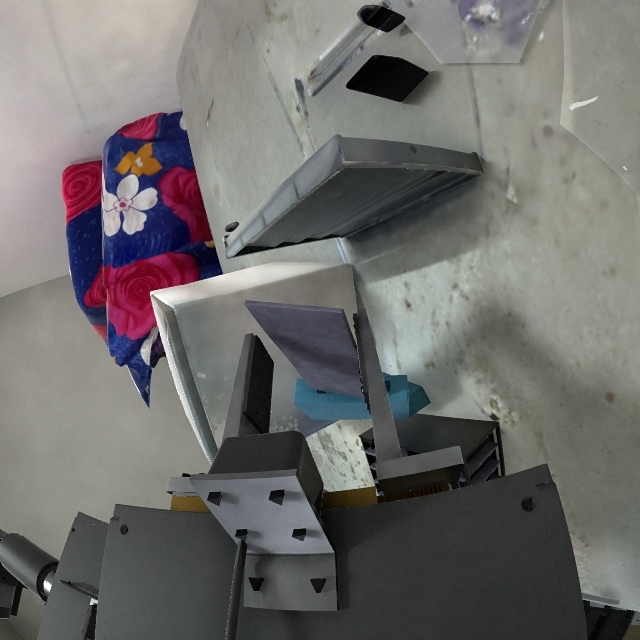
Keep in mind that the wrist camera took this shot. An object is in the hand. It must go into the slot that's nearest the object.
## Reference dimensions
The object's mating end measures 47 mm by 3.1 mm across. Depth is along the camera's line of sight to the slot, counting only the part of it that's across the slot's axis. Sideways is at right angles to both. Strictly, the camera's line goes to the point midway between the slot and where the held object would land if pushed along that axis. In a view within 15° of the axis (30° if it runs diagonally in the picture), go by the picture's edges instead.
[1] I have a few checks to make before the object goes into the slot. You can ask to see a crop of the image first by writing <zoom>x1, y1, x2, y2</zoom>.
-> <zoom>260, 250, 440, 430</zoom>
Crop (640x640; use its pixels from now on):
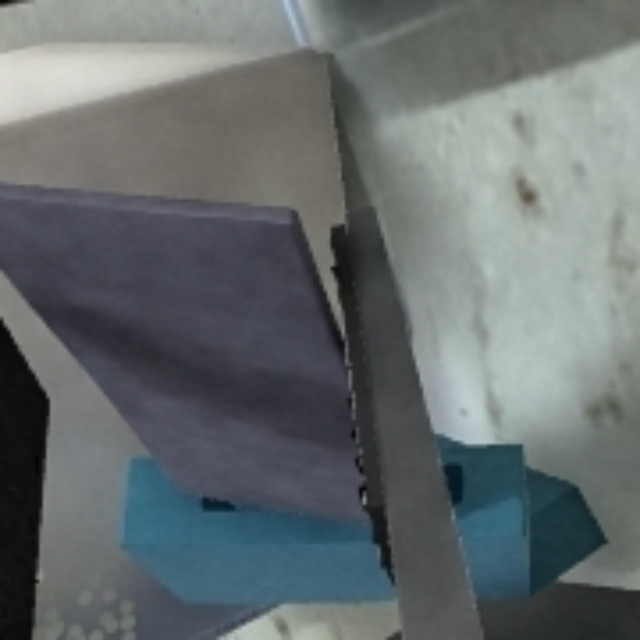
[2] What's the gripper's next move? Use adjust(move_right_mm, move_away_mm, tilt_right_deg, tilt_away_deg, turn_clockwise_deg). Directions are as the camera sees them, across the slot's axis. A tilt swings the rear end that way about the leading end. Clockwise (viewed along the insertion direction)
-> adjust(8.1, 0.1, 0, -1, -11)
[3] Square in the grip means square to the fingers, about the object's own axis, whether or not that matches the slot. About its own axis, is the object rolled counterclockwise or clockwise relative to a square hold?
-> clockwise
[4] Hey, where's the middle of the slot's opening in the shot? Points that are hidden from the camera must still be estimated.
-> (330, 488)
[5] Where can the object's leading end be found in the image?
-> (293, 507)
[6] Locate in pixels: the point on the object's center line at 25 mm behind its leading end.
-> (263, 460)
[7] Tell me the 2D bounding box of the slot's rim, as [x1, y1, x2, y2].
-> [200, 463, 463, 511]
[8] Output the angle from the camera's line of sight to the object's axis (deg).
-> 23 degrees
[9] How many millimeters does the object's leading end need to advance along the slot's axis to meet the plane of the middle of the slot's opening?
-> 1.6 mm
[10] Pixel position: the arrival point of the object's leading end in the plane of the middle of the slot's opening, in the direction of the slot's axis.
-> (294, 509)
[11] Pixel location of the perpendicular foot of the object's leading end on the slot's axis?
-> (328, 486)
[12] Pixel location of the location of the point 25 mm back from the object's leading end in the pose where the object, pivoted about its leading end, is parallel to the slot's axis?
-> (264, 462)
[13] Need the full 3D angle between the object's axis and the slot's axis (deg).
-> 1 degree
